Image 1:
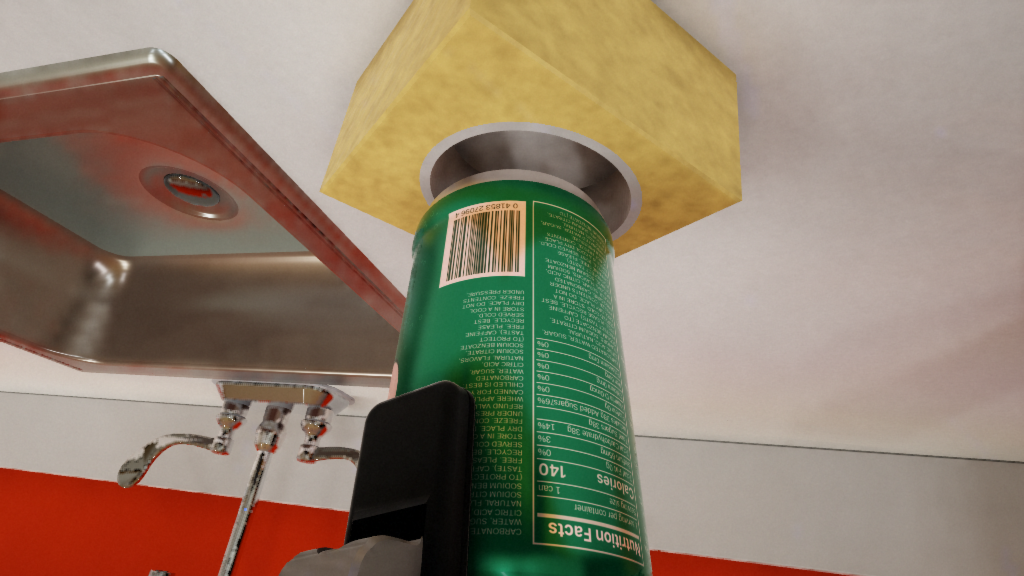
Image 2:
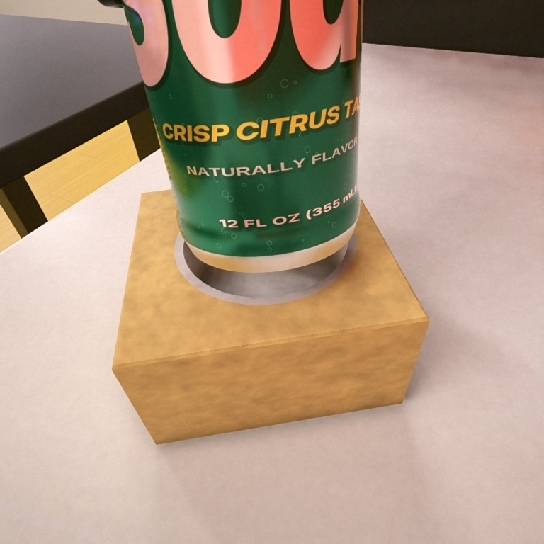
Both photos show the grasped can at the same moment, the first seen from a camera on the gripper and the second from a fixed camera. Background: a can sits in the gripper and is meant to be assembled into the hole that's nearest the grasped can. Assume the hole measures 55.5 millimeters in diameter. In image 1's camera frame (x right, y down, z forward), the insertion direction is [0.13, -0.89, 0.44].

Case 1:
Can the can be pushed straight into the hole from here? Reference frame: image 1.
No. Swing the can's tail end 5 degrees to the left and 11 degrees further from the camera, pivoting on its leading end. Move the can 2.7 mm to the right and 7.0 mm nearer to the camera. Then guide it straight in.
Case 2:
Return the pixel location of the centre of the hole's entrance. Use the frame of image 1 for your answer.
(529, 199)
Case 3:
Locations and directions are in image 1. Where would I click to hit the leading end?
(513, 236)
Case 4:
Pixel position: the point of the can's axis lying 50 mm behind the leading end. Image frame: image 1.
(508, 399)
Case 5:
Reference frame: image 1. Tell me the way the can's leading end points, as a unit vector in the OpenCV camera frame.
[0.03, -0.80, 0.60]
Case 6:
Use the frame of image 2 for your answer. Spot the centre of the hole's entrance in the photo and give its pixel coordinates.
(265, 237)
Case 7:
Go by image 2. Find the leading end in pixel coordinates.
(270, 230)
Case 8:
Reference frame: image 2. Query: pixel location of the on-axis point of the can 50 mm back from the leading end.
(249, 48)
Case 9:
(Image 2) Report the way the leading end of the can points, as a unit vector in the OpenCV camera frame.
[0.11, 0.85, 0.52]
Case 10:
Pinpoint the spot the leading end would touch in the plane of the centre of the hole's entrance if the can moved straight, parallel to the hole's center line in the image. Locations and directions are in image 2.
(272, 250)
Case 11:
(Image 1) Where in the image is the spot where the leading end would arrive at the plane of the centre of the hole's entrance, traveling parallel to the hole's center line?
(517, 212)
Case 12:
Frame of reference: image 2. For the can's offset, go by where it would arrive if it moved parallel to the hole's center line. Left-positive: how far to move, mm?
2.1 mm
